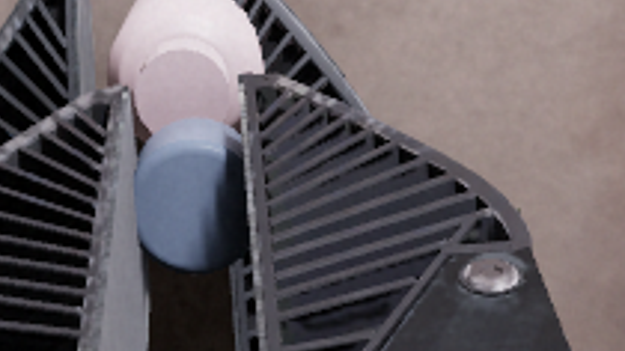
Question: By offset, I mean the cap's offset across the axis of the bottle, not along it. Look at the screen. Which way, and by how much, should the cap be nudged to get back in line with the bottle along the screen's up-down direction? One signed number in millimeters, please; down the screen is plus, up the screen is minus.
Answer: -9.8 mm

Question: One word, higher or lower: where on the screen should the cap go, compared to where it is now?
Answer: higher

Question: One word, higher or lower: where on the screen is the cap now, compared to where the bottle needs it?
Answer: lower

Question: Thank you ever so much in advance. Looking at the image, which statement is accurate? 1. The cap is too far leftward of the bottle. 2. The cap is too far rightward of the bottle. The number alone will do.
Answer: 2

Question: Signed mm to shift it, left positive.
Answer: 1.8 mm

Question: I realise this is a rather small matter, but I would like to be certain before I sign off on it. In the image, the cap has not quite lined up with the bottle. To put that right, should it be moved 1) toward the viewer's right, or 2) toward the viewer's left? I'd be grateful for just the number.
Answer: 2
